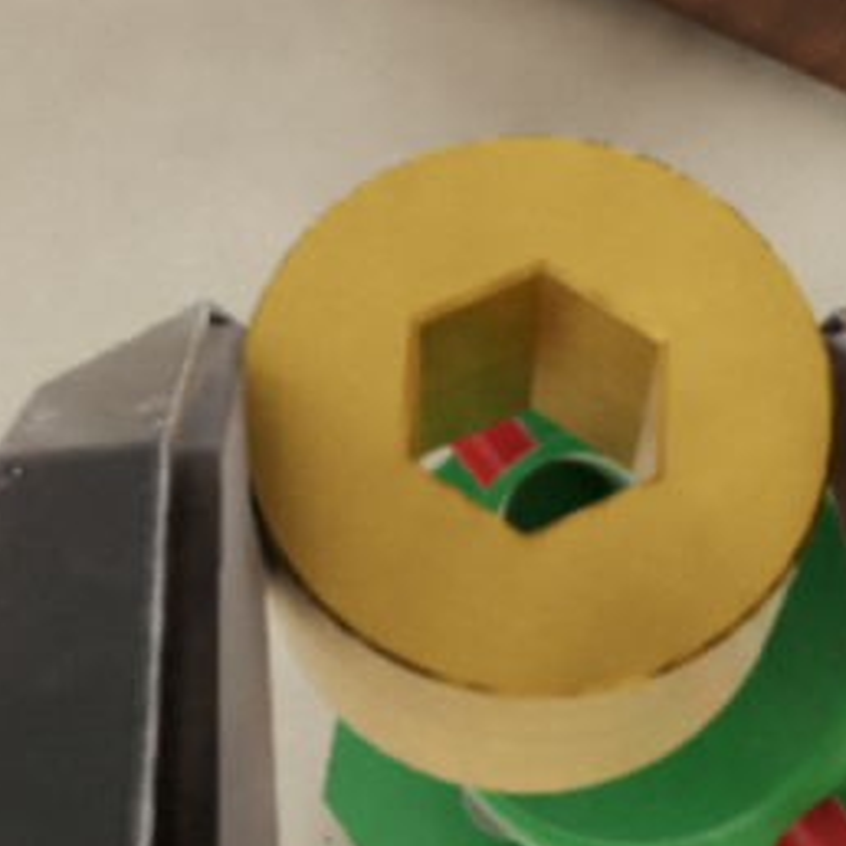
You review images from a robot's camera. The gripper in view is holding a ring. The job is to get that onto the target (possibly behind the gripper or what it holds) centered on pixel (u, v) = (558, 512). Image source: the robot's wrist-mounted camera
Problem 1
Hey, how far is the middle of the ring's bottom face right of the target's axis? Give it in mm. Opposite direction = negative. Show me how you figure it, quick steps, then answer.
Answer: Leading end at (522, 526), target at (558, 512)
Gap along the axis ≈ 5.4 mm
Pushed straight on, it lands at (552, 564)
Its miss has a component of 7.3 px left
Scale that way ≈ 18.69 px/mm
Offset = 7.3 / 18.69 = 0.4 mm
Answer: -0.4
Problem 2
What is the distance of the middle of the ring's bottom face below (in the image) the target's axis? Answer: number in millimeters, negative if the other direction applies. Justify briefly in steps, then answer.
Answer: Leading end at (522, 526), target at (558, 512)
Gap along the axis ≈ 5.4 mm
Pushed straight on, it lands at (552, 564)
Its miss has a component of 50.9 px down in the image
Scale that way ≈ 18.34 px/mm
Offset = 50.9 / 18.34 = 2.8 mm
Answer: 2.8
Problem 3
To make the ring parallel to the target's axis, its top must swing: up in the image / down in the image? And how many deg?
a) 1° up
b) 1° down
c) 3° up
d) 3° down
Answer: c
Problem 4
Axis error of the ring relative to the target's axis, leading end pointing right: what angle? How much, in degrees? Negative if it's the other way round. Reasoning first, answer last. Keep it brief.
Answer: Leading end at (522, 526)
10 mm back along its center line: (529, 454)
If it were straight, that would be at (460, 449)
The difference has a component of 65.8 px right
At about 20.99 px/mm, that's 65.8 / 20.99 = 3.1 mm
Its top leans asin(3.1 / 10) = 18° that way, so its leading end points left
Answer: -18
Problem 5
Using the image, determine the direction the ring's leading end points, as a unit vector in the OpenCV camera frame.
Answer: [0.00, 0.51, 0.86]
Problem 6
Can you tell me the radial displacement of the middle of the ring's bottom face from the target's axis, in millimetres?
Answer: 2.8 mm
